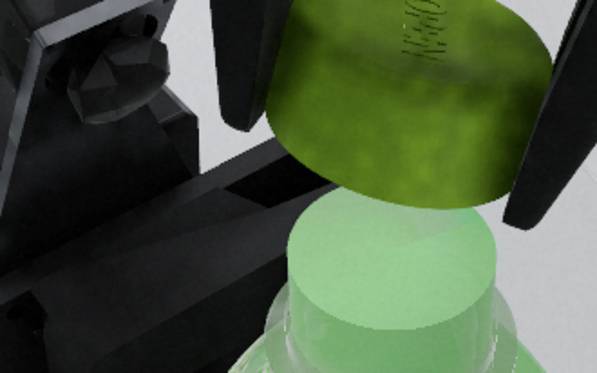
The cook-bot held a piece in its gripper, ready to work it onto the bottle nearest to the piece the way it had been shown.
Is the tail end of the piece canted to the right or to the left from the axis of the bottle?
right

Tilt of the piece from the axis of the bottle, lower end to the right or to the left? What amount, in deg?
left, 13°

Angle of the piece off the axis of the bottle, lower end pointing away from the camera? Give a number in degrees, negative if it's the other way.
-10

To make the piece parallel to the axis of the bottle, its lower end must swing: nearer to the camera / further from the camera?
further

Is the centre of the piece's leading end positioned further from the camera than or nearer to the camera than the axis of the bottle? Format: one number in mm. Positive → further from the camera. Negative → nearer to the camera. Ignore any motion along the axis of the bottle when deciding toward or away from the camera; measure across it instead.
0

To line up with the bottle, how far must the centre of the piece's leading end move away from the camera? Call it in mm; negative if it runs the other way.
0
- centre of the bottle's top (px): [391, 249]
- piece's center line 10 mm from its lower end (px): [416, 54]
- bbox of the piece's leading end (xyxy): [265, 62, 524, 209]
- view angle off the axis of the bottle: 44°
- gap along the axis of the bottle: 20 mm
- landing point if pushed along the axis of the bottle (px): [392, 251]
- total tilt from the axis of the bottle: 16°
